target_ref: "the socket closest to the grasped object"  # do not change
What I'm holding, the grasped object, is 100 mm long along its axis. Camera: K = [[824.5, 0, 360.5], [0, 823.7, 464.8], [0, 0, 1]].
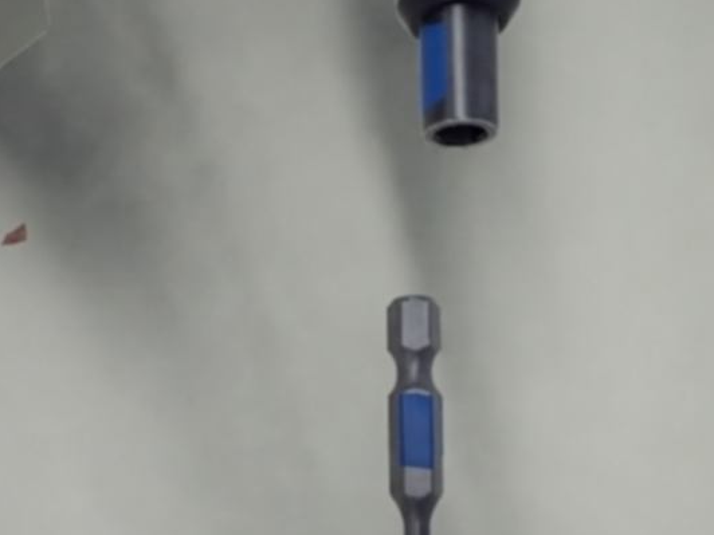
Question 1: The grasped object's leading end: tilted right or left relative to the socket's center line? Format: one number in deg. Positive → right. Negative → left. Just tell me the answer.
0

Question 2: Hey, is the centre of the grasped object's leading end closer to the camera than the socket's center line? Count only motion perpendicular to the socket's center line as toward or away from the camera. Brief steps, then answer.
Leading end at [413, 299], socket at [460, 135]
Gap along the axis ≈ 21.7 mm
Pushed straight in, it lands at [410, 133]
Its miss has a component of 4.9 px closer to the camera
Scale that way ≈ 2.87 px/mm
Offset = 4.9 / 2.87 = 1.7 mm
Answer: yes

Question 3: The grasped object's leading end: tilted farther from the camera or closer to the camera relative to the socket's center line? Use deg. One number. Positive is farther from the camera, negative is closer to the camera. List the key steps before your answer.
If it were straight, the grasped object would be seen about 80° from end-on
It's seen about 76° from end-on
Its back end leans 80 - 76 = 4° closer to the camera, so its leading end points farther from the camera
Answer: 4

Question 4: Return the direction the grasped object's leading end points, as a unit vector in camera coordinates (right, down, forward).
[-0.01, -1.00, 0.06]

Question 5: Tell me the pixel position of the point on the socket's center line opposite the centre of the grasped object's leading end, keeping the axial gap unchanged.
[462, 300]

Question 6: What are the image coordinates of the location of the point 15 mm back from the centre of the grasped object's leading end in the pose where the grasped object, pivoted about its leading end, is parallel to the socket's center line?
[415, 413]
